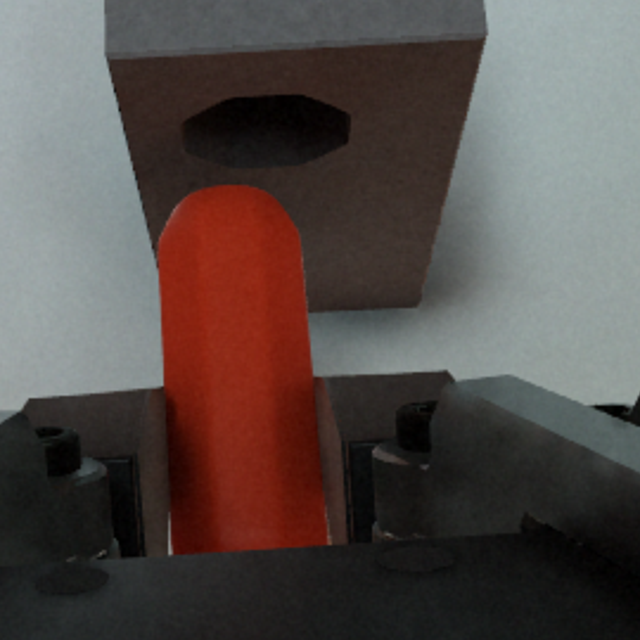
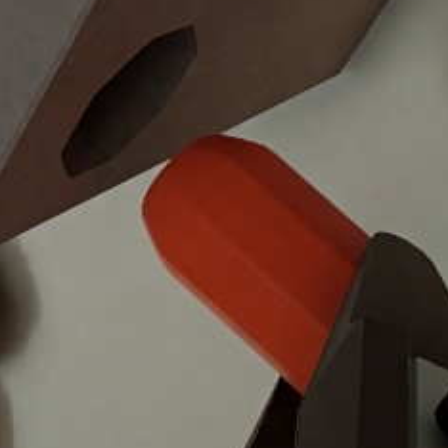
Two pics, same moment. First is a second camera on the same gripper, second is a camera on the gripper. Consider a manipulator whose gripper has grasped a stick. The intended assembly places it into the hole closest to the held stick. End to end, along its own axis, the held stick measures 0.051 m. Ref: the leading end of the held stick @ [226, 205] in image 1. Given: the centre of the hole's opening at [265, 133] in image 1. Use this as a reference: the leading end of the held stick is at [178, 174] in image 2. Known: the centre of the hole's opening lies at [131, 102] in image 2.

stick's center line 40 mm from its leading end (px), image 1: [248, 518]
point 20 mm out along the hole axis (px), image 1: [274, 282]
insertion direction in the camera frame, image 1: [-0.03, -0.92, 0.39]
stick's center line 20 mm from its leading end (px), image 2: [303, 286]
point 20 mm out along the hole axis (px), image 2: [262, 216]
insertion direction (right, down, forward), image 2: [-0.76, -0.65, 0.11]
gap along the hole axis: 8.1 mm
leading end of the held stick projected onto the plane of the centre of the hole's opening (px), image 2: [127, 129]
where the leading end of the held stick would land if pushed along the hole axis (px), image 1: [223, 147]
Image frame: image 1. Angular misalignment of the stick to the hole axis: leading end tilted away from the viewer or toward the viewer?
away
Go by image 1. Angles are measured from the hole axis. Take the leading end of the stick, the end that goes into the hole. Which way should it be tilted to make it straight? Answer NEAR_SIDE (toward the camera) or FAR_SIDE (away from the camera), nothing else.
NEAR_SIDE
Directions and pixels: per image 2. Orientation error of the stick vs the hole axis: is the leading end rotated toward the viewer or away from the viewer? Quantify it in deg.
away, 4°
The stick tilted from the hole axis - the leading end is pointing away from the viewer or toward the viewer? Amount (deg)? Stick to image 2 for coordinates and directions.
away, 4°
